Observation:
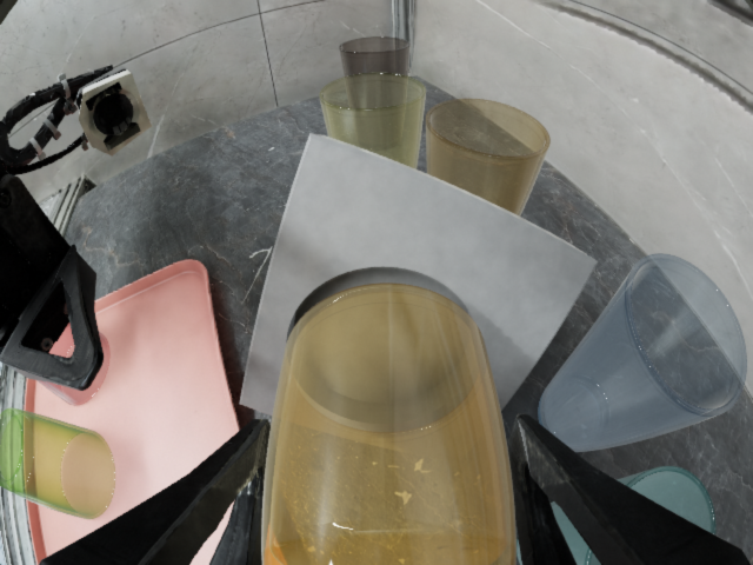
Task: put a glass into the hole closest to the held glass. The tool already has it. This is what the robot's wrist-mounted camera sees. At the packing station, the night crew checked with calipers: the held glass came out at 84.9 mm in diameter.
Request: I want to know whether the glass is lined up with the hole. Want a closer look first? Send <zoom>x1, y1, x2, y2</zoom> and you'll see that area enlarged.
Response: <zoom>120, 115, 570, 565</zoom>
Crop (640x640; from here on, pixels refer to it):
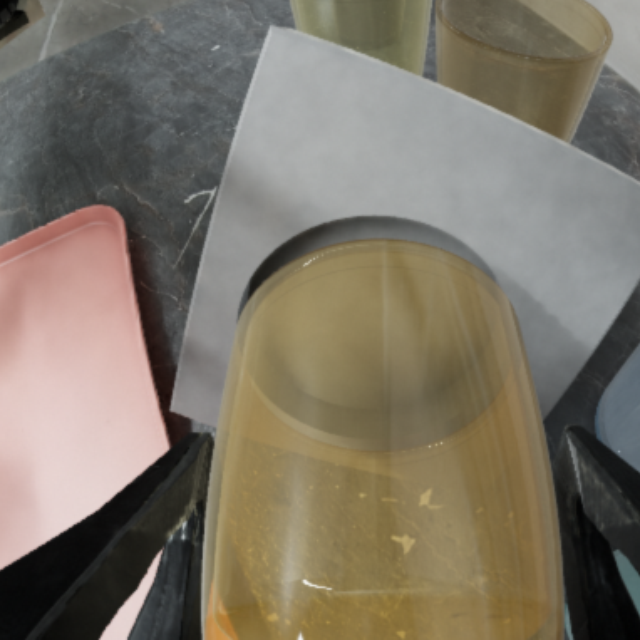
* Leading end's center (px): (378, 366)
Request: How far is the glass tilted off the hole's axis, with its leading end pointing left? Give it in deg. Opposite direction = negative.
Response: 0
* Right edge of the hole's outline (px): (508, 340)
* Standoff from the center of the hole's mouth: 10 mm
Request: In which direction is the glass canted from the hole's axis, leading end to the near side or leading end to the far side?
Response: Near side
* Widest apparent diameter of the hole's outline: 273 px
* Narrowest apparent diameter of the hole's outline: 222 px
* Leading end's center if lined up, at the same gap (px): (373, 365)
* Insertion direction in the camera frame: [0.01, -0.40, 0.92]
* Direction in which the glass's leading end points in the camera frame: [0.00, -0.45, 0.89]
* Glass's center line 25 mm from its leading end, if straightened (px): (379, 427)
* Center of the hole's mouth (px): (373, 345)
